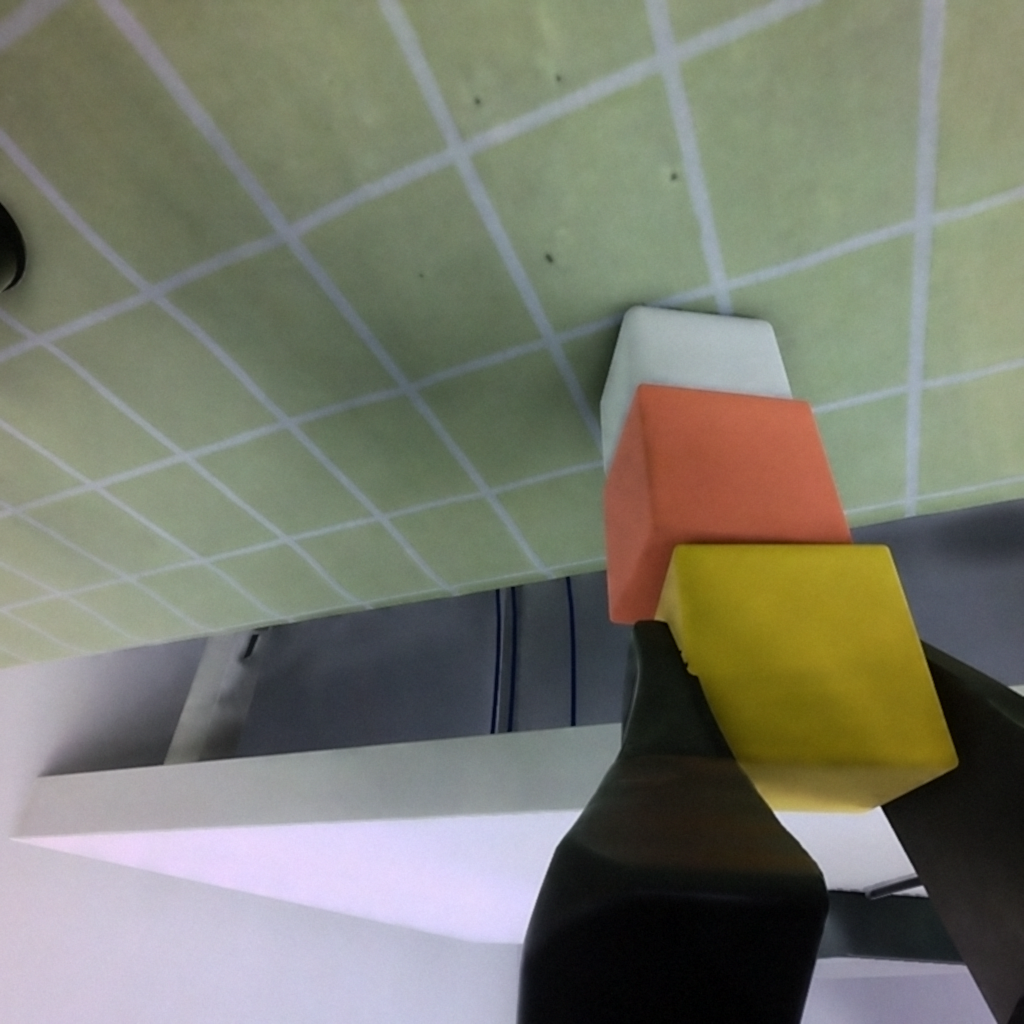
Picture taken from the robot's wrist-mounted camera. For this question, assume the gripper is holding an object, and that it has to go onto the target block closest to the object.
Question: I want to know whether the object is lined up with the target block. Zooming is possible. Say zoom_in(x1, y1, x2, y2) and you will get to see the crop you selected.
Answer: zoom_in(494, 370, 1024, 900)
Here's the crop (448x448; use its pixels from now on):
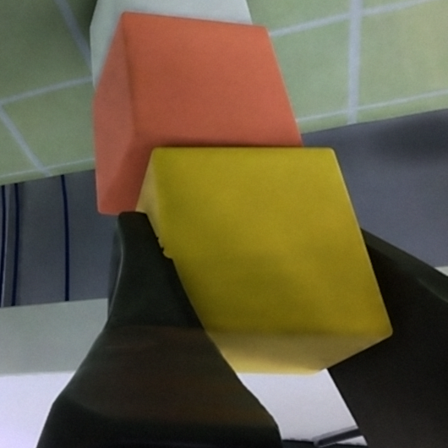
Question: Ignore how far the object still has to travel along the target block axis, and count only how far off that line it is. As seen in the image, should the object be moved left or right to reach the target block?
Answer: Left
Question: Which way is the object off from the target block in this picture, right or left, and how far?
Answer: Right, 6 mm
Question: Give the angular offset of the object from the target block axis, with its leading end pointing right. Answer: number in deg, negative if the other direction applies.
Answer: 0.1
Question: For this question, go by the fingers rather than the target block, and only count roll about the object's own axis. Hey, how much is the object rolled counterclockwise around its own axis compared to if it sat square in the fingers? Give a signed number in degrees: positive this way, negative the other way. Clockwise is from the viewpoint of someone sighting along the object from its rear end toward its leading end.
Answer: 4.4
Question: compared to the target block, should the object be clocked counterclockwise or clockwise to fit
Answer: clockwise
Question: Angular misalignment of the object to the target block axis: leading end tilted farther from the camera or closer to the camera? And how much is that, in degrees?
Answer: 2.5 deg closer
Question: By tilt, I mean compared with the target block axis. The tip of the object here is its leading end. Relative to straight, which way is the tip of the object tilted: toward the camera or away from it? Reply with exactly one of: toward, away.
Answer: toward
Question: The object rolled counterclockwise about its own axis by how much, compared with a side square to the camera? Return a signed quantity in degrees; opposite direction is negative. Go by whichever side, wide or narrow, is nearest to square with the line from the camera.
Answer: -18.3
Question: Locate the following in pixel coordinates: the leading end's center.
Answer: (220, 186)
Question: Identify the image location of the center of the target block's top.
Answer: (191, 186)
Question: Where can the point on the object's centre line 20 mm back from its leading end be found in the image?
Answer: (238, 276)
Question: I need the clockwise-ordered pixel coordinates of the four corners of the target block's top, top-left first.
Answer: (135, 133), (308, 149), (235, 227), (96, 215)
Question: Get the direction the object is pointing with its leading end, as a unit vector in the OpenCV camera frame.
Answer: [0.03, -0.83, 0.56]
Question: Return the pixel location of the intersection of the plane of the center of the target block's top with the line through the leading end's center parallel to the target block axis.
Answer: (220, 181)
